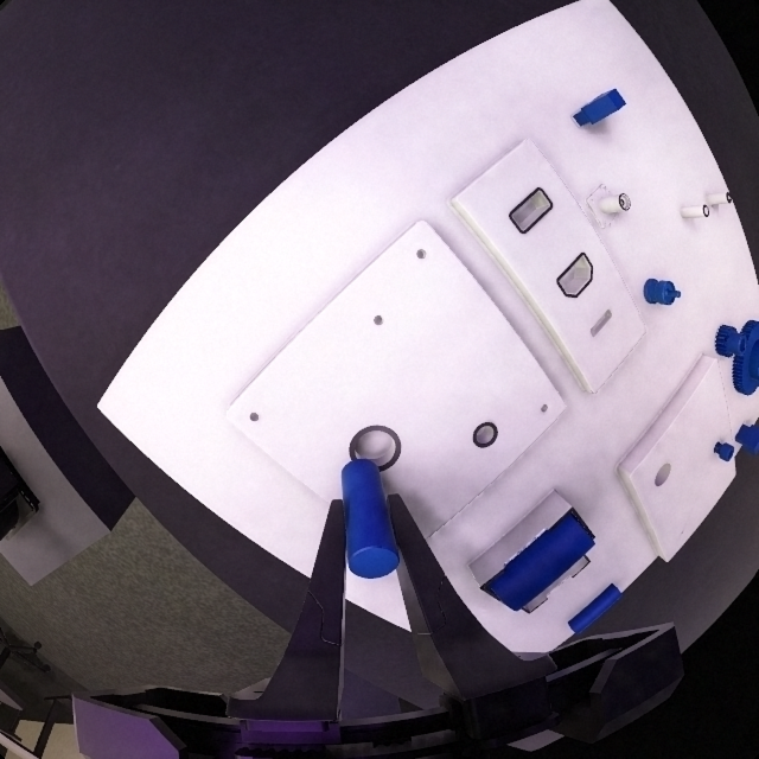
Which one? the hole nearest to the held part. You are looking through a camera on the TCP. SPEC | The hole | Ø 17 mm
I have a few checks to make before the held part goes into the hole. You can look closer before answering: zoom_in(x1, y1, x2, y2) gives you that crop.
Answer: zoom_in(250, 380, 450, 580)
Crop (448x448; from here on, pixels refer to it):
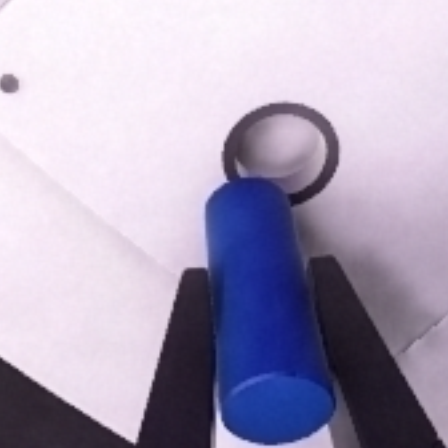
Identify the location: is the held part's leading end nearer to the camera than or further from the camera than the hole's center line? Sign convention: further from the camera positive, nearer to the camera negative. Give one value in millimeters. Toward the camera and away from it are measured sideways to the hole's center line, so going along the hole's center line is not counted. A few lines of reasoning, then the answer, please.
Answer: Leading end at [247, 211], hole at [281, 156]
Gap along the axis ≈ 3.1 mm
Pushed straight in, it lands at [245, 203]
Its miss has a component of 36.3 px further from the camera
Scale that way ≈ 4.67 px/mm
Offset = 36.3 / 4.67 = 7.8 mm
Answer: 7.8
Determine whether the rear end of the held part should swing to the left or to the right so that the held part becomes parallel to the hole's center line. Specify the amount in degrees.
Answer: right, 3°
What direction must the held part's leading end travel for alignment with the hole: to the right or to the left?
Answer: right
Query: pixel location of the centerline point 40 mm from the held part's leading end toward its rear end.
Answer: [271, 366]
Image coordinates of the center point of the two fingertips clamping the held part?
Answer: [247, 272]
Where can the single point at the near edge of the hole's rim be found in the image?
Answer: [271, 115]
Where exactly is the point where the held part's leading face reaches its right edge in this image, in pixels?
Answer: [290, 201]
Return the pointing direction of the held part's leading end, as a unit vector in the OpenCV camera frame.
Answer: [-0.13, -0.36, 0.92]
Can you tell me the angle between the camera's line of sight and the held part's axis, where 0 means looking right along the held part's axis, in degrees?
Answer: 36°
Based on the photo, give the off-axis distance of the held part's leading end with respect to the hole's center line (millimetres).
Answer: 11.7 mm
